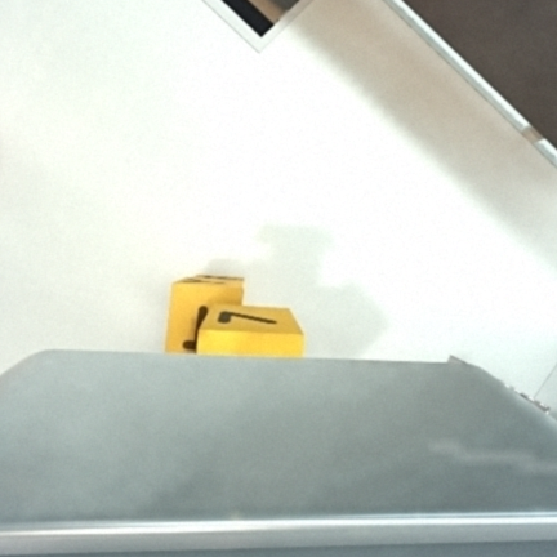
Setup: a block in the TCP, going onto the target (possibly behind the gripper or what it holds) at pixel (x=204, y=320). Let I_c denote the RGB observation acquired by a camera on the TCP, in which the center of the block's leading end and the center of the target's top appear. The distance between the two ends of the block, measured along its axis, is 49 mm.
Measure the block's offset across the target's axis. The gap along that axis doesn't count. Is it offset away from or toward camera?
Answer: Away

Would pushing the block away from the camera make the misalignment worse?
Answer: Yes

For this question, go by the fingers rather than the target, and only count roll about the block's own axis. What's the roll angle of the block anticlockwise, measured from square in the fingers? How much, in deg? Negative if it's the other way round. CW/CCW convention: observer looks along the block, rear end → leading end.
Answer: 0

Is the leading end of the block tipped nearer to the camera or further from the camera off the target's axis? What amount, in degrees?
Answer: Nearer, 3°
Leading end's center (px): (248, 344)
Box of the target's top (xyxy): [163, 282, 243, 359]
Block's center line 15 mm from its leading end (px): (248, 354)
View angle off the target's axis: 16°
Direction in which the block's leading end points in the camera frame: [-0.08, 0.00, 1.00]

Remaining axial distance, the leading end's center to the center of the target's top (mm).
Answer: Can't tell exactly at this size: roughly 3 to 24 mm. A closer look would settle it.
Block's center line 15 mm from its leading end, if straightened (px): (249, 352)
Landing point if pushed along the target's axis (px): (248, 335)
